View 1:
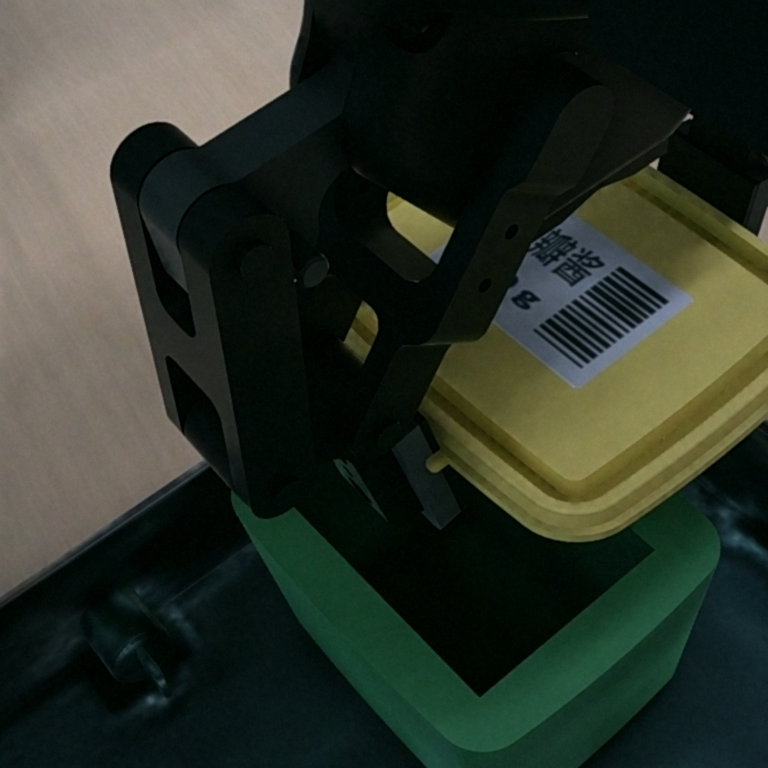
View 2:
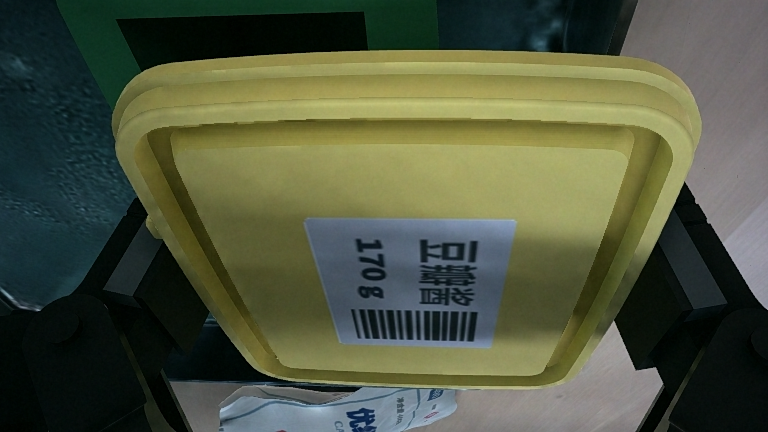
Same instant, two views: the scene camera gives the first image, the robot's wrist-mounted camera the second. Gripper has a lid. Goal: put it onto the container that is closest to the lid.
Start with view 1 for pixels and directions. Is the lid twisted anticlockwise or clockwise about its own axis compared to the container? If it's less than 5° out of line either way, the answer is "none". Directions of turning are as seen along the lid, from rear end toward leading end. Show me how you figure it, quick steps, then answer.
Across its leading end, its midline runs from (382, 428) to (686, 206)
Matched to the container, that would run from (379, 425) to (690, 209)
So it's rolled about 1° anticlockwise
=> none

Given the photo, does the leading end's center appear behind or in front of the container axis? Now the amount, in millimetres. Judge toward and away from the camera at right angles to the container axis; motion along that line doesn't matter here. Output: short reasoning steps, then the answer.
View 1: leading end at (542, 312), container at (466, 515)
View 2: leading end at (396, 259), container at (281, 137)
Let g be the gap along the axis, d the offset away from view 1's camera, and s the offset to the right in view 1
s ≈ 16.8 mm
In view 1 it looks 36.0 mm out along the axis: 0.55 g + 0.84 d - 0.05 s = 36.0
In view 2 it looks 15.9 mm out along the axis: 0.73 g - 0.64 d + 0.23 s = 15.9
Solving: g = 34.9 mm, d = 21.0 mm
=> Behind, 21.0 mm

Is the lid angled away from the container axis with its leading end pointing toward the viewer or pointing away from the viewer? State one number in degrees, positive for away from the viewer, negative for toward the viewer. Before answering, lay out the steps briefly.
Leading end at (542, 312)
10 mm back along its center line: (541, 275)
If it were straight, that would be at (541, 274)
The difference has a component of 0.7 px toward the viewer
At about 4.07 px/mm, that's 0.7 / 4.07 = 0.2 mm
Its rear end leans asin(0.2 / 10) = 1° that way, so its leading end points away from the viewer
=> 1

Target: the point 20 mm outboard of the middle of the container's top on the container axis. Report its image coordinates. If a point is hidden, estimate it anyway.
(460, 456)

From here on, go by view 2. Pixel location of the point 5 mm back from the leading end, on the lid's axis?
(395, 285)

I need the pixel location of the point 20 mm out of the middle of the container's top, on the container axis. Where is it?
(266, 210)

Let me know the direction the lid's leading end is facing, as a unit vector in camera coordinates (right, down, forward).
[0.06, -0.81, 0.59]

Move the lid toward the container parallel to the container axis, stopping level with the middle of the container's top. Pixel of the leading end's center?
(402, 116)

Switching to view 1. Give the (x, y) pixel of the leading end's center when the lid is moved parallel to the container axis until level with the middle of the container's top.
(544, 424)

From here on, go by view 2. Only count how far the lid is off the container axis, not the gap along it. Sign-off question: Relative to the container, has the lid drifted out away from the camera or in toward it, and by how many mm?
In toward the camera, 11.2 mm

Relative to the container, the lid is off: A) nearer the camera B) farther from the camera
A
